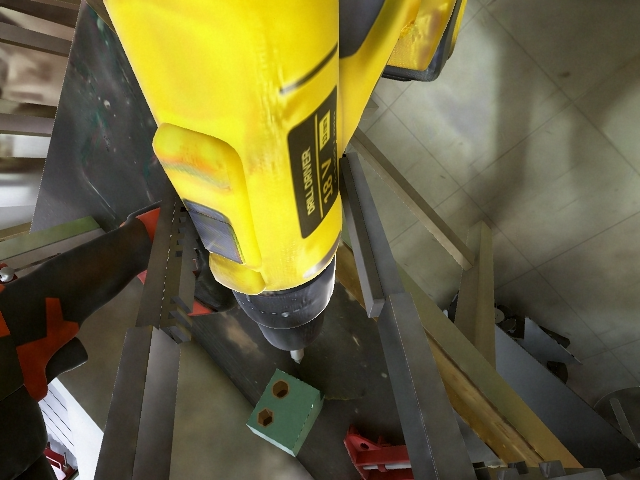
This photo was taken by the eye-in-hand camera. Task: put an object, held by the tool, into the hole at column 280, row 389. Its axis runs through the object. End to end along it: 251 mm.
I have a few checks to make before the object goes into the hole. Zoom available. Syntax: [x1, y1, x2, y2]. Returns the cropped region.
[240, 320, 350, 430]
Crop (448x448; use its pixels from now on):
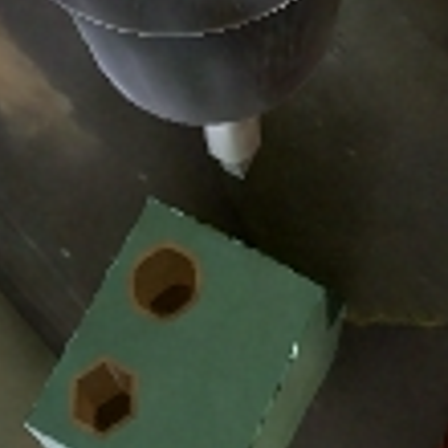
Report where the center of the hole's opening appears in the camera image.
(164, 281)
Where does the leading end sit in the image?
(240, 173)
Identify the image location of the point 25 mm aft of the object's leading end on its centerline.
(230, 124)
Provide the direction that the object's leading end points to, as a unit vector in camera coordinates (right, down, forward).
[0.02, 0.63, 0.78]
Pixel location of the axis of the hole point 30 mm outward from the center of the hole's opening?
(149, 240)
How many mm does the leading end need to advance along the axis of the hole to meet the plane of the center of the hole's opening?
Hard to tell at this size: roughly 33 to 68 mm. A closer look would settle it.
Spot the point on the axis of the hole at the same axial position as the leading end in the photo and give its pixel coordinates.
(132, 193)
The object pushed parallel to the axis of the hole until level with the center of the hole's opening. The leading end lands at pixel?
(256, 263)
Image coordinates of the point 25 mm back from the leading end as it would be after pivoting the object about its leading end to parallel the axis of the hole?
(232, 124)
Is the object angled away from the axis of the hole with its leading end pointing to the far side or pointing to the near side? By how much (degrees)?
0°
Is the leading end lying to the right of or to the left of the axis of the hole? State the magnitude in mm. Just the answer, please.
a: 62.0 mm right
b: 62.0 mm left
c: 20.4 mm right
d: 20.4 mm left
c
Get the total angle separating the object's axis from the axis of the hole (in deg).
1°
